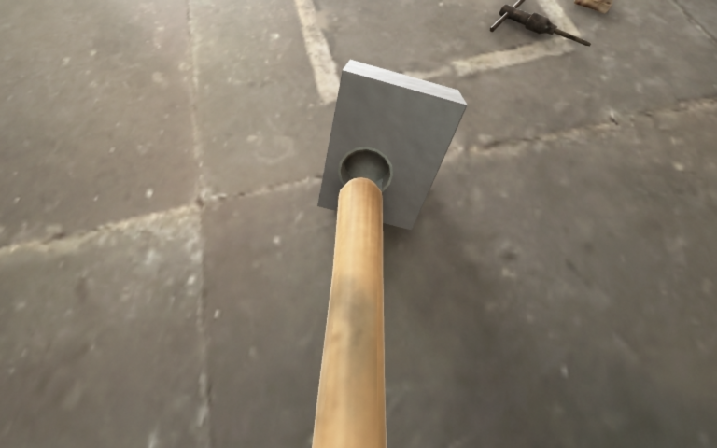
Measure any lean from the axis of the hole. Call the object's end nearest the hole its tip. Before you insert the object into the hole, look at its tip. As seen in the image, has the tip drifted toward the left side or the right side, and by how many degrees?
The left side, 8 degrees
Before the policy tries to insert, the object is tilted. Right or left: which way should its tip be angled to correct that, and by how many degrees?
Right, 8 degrees
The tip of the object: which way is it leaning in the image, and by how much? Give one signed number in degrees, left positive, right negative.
8°
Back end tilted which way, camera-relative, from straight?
Away from the camera.
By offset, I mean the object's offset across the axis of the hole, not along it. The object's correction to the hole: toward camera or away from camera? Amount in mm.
Toward camera, 11 mm.
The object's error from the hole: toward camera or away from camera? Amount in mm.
Away from camera, 11 mm.
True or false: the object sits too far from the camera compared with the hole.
True
